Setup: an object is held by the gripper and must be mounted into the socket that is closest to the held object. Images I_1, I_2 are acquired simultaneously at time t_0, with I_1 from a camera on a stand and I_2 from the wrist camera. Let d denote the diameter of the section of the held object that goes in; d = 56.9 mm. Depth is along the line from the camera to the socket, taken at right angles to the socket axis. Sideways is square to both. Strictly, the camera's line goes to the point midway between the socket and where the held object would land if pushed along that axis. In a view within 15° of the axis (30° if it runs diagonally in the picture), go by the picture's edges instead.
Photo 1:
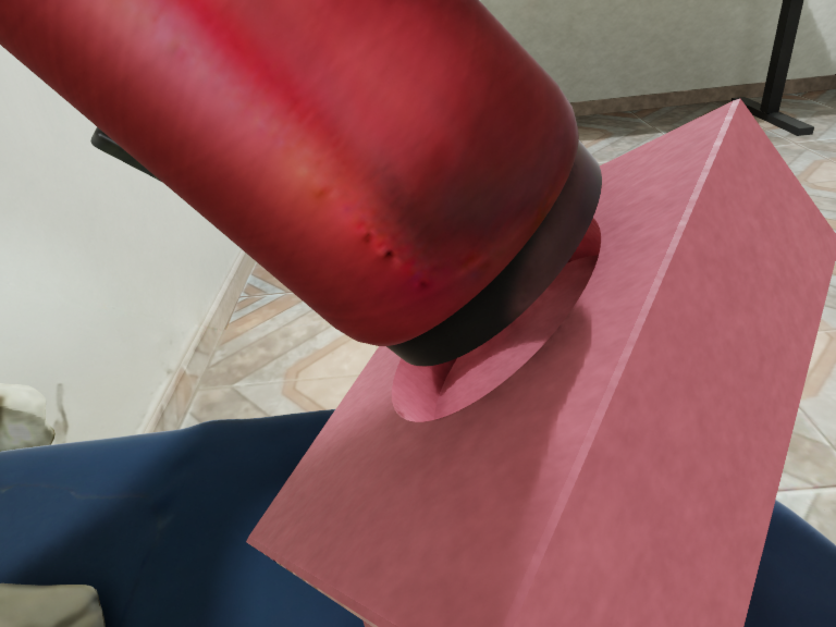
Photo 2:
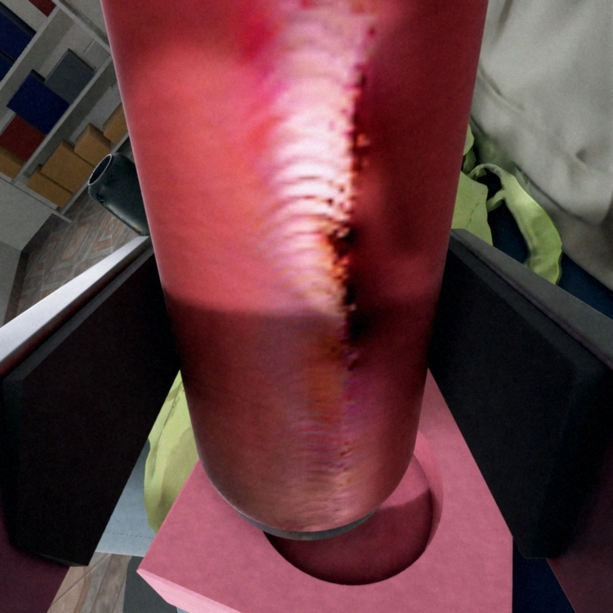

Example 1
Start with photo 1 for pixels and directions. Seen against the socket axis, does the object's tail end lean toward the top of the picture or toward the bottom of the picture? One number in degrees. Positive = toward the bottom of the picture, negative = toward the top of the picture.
+2
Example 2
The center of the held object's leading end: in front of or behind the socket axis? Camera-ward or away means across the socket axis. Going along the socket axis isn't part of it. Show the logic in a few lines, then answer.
Photo 1: leading end at x=486, y=254, socket at x=486, y=310
Photo 2: leading end at x=306, y=446, socket at x=345, y=474
Let g be the gap along the axis, d the offset away from photo 1's camera, and s the offset downward in photo 1
s ≈ -8.1 mm
In photo 1 it looks 7.4 mm out along the axis: 0.93 g + 0.38 d + 0.01 s = 7.4
In photo 2 it looks 4.8 mm out along the axis: 0.41 g - 0.59 d + 0.69 s = 4.8
Solving: g = 11.9 mm, d = -9.4 mm
Final answer: In front
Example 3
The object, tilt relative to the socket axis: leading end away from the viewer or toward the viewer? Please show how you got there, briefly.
Leading end at x=486, y=254
50 mm back along its center line: x=275, y=55
If it were straight, that would be at x=284, y=48
The difference has a component of 4.5 px toward the viewer
At about 0.99 px/mm, that's 4.5 / 0.99 = 4.5 mm
Its tail end leans asin(4.5 / 50) = 5° that way, so its leading end points away from the viewer
Final answer: Away
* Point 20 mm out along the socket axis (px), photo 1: x=420, y=246
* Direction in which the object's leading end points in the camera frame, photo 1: [0.71, 0.59, 0.38]
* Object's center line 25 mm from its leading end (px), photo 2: x=305, y=389
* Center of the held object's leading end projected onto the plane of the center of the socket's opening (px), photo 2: x=305, y=464
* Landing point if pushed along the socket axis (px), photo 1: x=526, y=295
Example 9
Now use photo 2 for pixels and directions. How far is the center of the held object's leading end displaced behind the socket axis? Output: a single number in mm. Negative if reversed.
+1.2
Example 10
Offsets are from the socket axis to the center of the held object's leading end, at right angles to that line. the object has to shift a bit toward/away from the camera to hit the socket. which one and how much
toward, 1.2 mm
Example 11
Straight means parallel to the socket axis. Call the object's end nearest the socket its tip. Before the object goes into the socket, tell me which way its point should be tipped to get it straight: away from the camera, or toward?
Away
